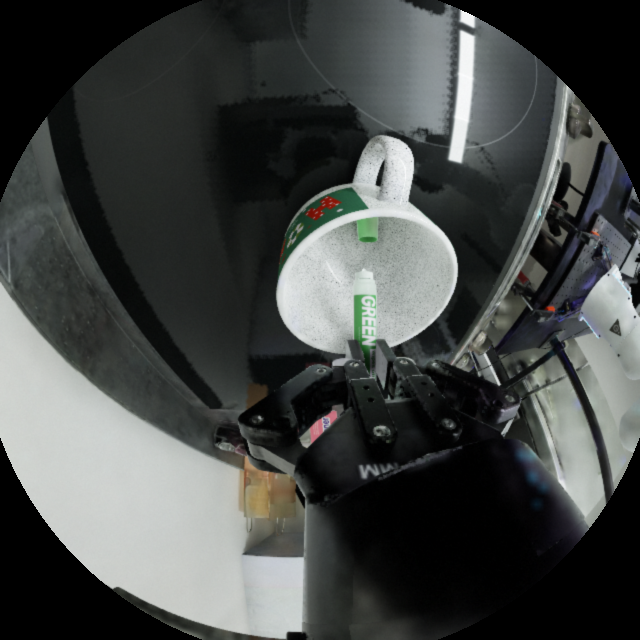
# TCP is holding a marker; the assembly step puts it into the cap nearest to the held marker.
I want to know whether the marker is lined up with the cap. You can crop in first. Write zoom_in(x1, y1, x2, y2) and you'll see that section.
zoom_in(260, 210, 410, 360)
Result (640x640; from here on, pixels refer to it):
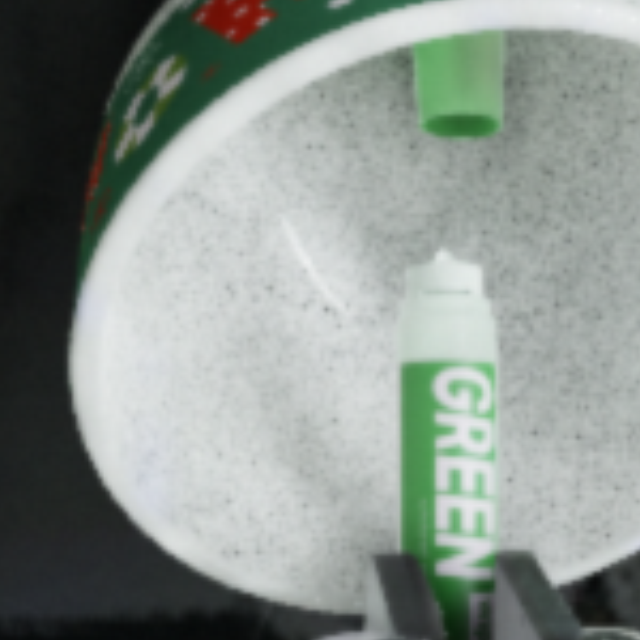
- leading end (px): (443, 250)
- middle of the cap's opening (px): (461, 126)
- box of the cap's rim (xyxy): [422, 113, 499, 137]
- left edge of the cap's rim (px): (422, 126)
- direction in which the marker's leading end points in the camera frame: [0.00, -1.00, 0.02]
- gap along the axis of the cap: 24.9 mm
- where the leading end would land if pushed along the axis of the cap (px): (441, 119)
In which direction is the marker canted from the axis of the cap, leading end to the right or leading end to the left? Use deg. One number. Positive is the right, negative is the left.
-1
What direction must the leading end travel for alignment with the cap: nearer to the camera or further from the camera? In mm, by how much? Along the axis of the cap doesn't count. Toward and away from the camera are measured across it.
Hard to tell from this view: probably between 0.0 mm and 11.0 mm further. I'd look again from closer, or from another side.
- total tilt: 2°
